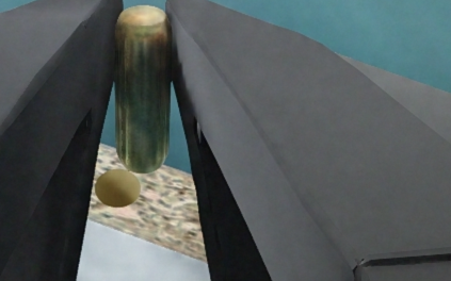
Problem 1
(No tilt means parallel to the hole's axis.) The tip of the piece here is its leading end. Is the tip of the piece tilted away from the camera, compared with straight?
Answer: No
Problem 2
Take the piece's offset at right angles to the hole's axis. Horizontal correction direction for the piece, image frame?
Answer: left
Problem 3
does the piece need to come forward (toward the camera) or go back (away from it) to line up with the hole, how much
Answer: back, 8.6 mm
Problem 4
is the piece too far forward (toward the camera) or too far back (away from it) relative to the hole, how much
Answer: too far forward, 8.6 mm
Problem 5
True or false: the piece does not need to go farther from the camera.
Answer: False
